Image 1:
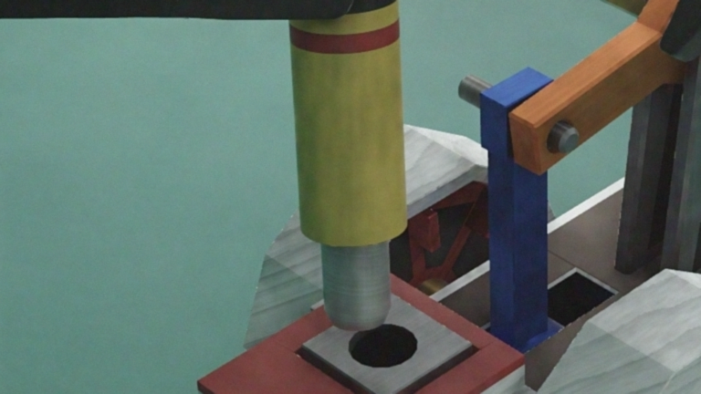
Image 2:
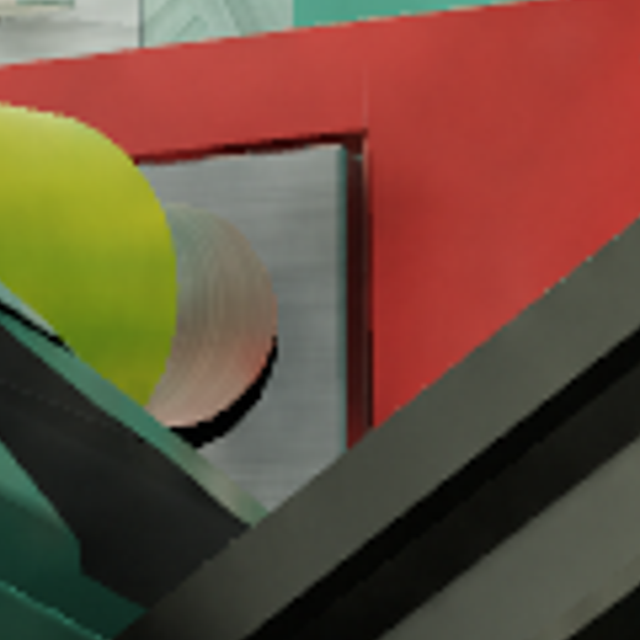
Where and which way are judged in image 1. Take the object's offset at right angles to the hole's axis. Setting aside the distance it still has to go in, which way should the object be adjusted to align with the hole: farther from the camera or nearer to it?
Farther

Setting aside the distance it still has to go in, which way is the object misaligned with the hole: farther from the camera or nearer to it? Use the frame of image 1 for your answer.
Nearer

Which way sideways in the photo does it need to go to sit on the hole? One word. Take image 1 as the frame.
right

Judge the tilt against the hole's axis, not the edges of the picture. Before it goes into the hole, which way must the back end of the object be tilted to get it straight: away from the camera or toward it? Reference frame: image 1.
The back end must be tilted 13.7° toward the camera.
